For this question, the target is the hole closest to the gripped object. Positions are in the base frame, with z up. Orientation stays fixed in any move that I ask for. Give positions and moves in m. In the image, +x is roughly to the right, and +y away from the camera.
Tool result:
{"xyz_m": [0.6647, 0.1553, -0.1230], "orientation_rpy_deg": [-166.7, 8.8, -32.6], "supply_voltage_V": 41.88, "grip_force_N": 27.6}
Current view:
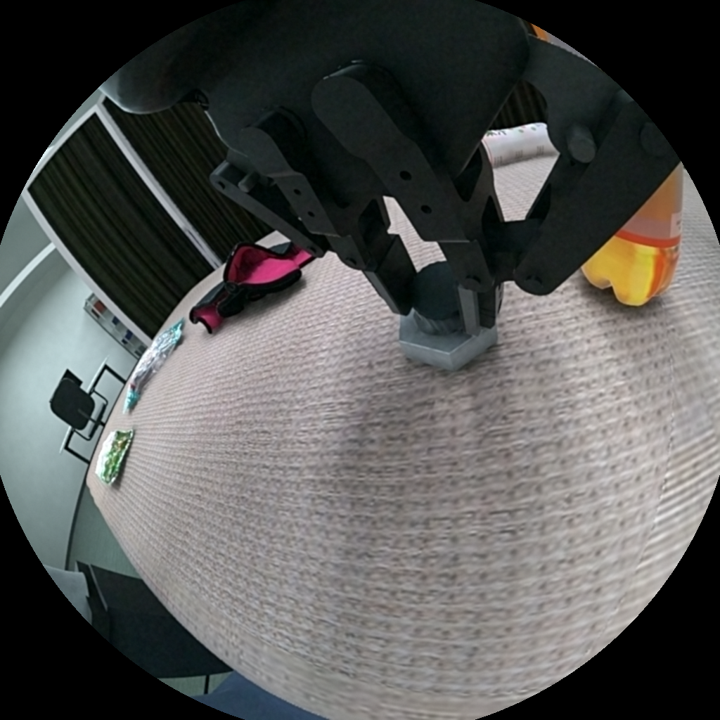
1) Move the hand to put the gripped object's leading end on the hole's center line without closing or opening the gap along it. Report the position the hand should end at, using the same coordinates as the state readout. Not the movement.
[0.6617, 0.1579, -0.1230]
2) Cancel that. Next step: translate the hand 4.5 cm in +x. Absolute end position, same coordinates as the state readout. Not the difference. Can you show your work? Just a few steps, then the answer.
Now at [0.6647, 0.1553, -0.1230]
Move by [0.0450, 0.0000, 0.0000]
x: 0.6647 + 0.0450 = 0.7097
y: 0.1553 + 0.0000 = 0.1553
z: -0.1230 + 0.0000 = -0.1230
Answer: [0.7097, 0.1553, -0.1230]
